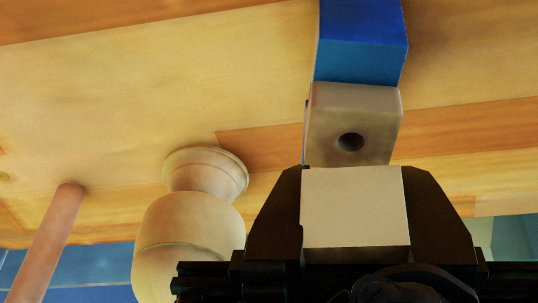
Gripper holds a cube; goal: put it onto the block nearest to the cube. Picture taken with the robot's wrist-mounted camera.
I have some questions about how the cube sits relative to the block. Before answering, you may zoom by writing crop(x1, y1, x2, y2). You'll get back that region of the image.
crop(200, 20, 470, 290)
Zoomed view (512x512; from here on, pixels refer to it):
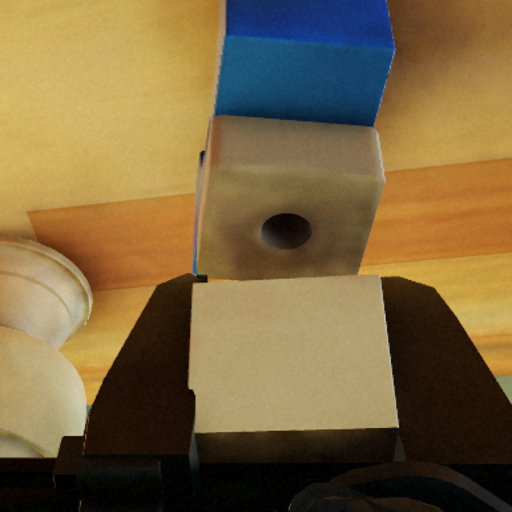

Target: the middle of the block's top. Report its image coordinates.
x=286, y=232

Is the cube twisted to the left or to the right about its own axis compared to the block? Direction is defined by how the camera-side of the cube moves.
left

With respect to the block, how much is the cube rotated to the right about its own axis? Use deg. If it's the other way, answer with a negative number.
-11

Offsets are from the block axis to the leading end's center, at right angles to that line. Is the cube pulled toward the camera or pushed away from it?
pushed

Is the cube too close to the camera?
No.

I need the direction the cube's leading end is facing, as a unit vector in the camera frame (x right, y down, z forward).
[0.07, -0.72, 0.69]

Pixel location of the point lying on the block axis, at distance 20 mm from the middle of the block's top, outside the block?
x=289, y=317

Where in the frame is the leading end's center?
x=289, y=335

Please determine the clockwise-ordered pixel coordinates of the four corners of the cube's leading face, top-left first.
x=192, y=282, x=380, y=273, x=378, y=383, x=210, y=389

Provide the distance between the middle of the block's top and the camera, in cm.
18.7 cm

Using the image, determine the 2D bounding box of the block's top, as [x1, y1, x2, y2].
[194, 163, 388, 293]

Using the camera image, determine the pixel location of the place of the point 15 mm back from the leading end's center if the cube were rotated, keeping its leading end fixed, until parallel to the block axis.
x=292, y=409

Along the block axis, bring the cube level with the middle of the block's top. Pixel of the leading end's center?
x=285, y=248

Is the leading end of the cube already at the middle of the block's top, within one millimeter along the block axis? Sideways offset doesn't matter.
no
